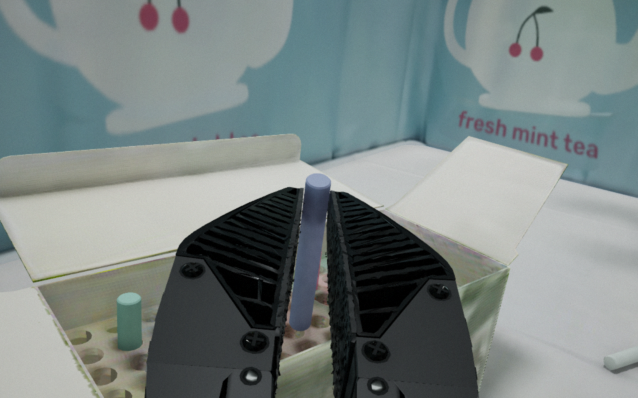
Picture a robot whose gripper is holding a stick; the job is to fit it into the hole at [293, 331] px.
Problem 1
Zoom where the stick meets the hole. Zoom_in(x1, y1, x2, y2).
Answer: zoom_in(230, 240, 370, 380)
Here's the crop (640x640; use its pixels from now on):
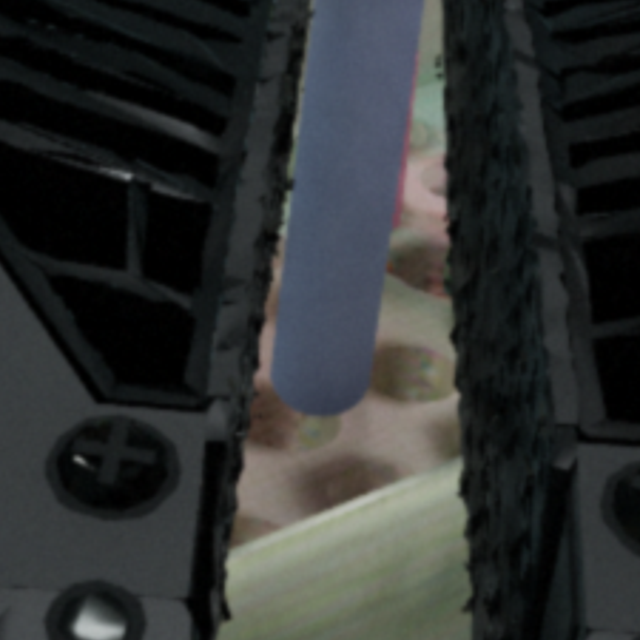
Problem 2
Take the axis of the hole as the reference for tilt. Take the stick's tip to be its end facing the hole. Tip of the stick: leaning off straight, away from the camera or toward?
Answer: Away
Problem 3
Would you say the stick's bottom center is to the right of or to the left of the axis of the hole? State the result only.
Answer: right
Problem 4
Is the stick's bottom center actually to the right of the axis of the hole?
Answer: yes
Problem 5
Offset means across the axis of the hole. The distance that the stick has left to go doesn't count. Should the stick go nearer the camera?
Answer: Yes
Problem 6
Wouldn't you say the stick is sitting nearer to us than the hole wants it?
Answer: No
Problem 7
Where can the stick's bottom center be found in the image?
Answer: (320, 375)
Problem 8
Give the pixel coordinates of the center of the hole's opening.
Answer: (290, 420)
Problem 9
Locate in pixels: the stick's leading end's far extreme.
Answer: (324, 335)
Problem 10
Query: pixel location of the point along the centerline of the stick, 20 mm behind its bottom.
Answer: (340, 221)
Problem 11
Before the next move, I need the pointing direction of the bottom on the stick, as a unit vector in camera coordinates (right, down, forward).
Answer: [-0.10, 0.77, 0.63]
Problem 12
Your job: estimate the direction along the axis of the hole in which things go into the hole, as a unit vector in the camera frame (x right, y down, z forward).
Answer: [-0.10, 0.94, 0.33]
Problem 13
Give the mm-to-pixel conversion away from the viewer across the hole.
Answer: 6.8
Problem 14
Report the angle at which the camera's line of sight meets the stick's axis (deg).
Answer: 37.4 deg
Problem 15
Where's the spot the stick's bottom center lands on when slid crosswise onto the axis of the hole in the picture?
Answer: (292, 397)
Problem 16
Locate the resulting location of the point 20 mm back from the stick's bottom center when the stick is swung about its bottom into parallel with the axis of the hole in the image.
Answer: (342, 168)
